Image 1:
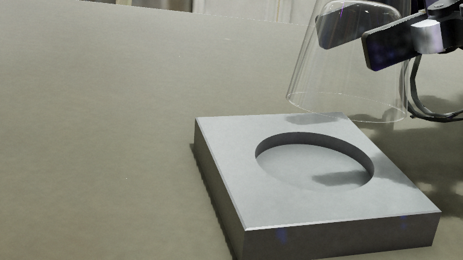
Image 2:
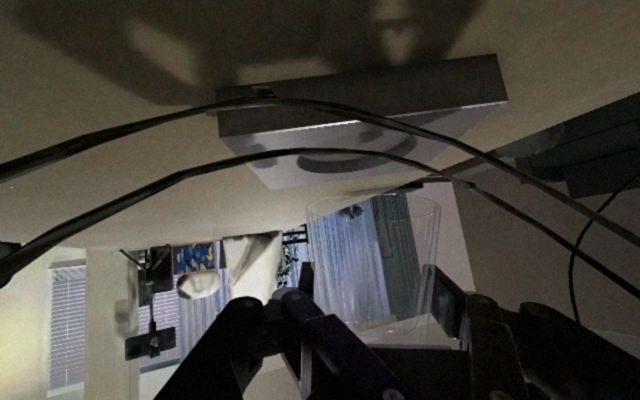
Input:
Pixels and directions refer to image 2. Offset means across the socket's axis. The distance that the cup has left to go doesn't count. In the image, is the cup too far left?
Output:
No

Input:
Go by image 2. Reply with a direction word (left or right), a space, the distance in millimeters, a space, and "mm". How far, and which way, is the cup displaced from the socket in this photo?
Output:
right 3.3 mm

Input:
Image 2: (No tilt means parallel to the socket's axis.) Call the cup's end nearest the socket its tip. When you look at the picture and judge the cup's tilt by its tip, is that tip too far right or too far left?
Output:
The tip is too far right.

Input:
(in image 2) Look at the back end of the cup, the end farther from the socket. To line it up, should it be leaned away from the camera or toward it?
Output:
Away

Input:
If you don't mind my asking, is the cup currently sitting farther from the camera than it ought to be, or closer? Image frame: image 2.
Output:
closer

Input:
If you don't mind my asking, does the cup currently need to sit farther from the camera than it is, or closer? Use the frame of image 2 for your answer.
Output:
farther
